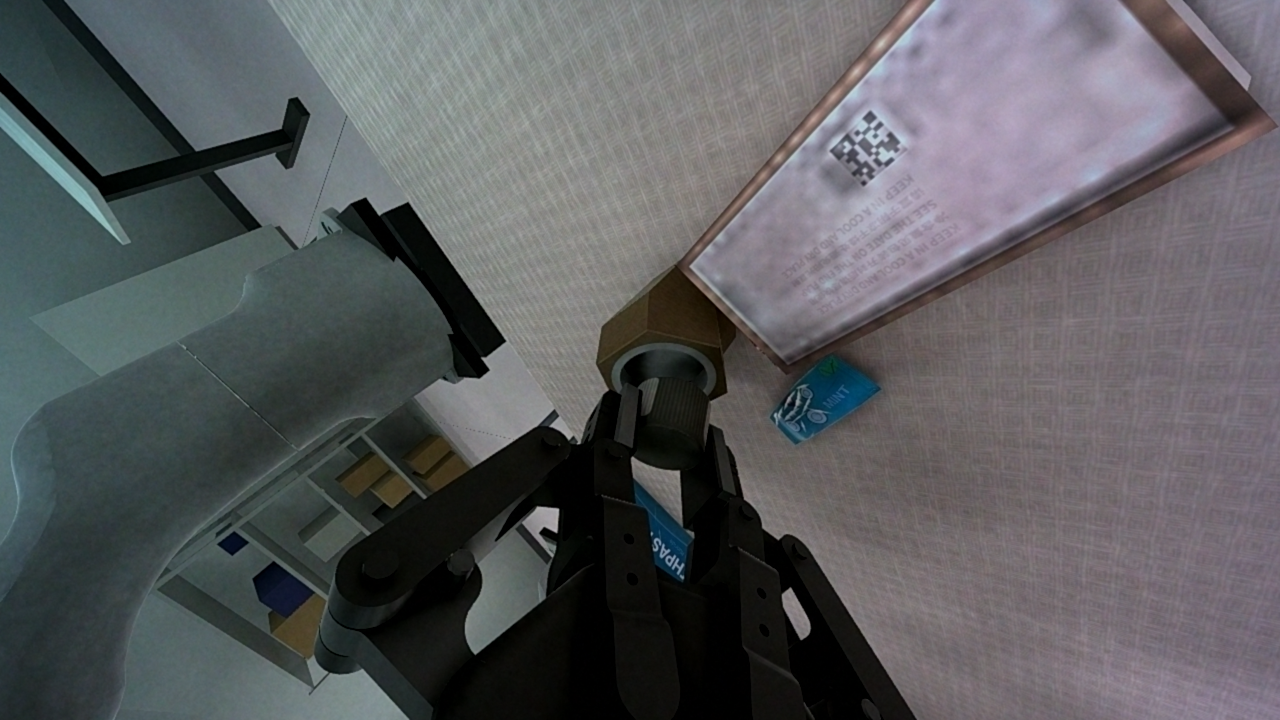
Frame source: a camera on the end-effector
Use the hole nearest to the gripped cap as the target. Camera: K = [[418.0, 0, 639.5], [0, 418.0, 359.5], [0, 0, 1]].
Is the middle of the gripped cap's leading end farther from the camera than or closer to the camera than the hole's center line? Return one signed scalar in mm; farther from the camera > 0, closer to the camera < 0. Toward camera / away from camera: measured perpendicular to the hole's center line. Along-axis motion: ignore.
4

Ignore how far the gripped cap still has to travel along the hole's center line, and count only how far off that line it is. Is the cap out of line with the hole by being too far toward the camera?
No

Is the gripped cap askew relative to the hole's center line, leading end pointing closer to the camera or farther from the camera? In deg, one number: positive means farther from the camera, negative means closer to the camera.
-1

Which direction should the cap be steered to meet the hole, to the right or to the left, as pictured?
It should be steered to the left.

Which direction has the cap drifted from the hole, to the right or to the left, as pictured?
It has drifted to the right.

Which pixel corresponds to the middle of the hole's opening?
(663, 379)

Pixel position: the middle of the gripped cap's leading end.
(673, 400)

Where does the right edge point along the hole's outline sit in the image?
(707, 379)

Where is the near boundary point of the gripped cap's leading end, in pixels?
(673, 376)

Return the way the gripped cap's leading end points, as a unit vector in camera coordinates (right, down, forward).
[0.23, -0.73, 0.65]

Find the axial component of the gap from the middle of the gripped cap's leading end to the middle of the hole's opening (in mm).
7 mm

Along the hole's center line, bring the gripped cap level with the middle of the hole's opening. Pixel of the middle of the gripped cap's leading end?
(672, 386)

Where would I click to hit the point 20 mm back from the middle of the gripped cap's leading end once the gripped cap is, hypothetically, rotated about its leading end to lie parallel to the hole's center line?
(673, 444)

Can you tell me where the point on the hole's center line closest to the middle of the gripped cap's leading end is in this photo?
(663, 393)
